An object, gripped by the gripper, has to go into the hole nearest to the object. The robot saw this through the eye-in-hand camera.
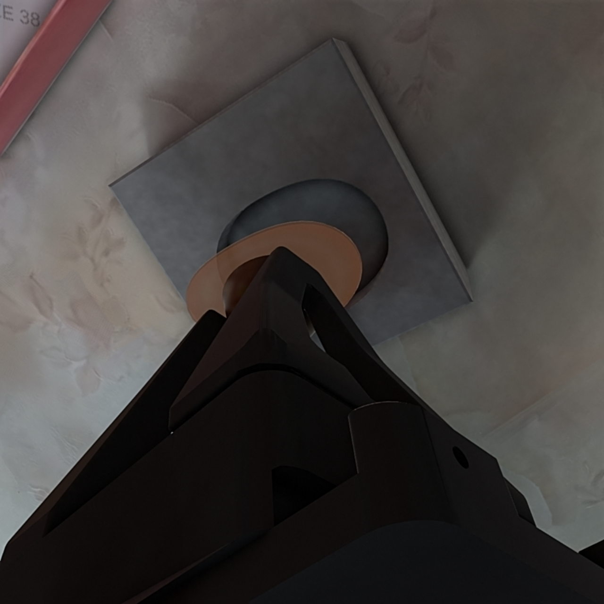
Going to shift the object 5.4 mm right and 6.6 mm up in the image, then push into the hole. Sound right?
No. Swing the object's rear end 17° left and 22° up in the image, pivoting on its leading end. Then make that move, and guide it straight in.
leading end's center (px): [273, 285]
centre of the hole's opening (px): [299, 253]
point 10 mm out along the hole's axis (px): [292, 263]
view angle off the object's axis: 41°
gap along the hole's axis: 9.8 mm
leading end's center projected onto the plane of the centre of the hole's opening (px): [281, 274]
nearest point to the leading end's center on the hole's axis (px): [292, 263]
